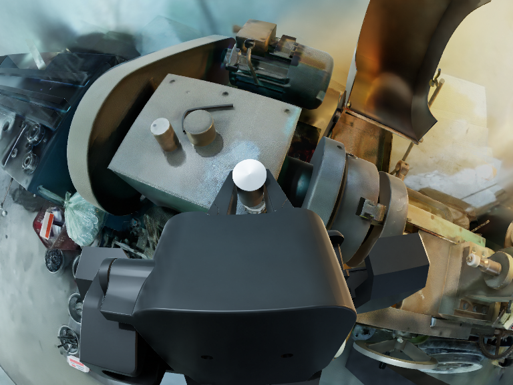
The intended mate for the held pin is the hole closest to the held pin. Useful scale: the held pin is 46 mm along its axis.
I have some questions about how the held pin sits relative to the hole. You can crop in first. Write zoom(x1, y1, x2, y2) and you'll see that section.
zoom(190, 170, 290, 270)
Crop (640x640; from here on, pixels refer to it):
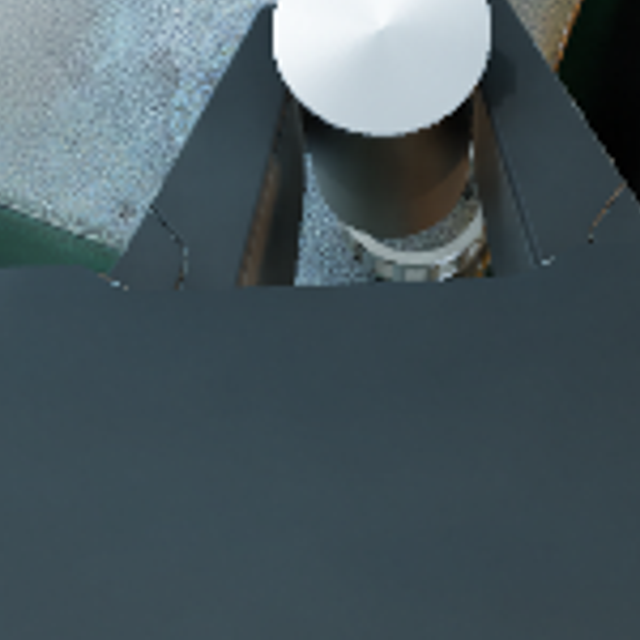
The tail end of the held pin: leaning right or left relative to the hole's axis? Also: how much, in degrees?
1° left
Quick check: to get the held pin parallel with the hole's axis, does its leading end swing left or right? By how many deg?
1° left
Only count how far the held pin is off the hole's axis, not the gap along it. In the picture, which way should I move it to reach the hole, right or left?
right
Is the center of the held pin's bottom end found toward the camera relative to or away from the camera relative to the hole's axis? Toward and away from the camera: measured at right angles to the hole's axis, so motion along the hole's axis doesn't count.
toward
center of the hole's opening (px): (414, 188)
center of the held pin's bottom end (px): (391, 164)
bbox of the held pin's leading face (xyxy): [313, 90, 469, 239]
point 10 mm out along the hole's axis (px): (416, 169)
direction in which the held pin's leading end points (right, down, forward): [0.00, 0.30, 0.95]
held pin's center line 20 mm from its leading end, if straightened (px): (391, 112)
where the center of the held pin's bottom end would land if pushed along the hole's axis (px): (390, 241)
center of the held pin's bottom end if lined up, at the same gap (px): (420, 101)
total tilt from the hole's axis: 1°
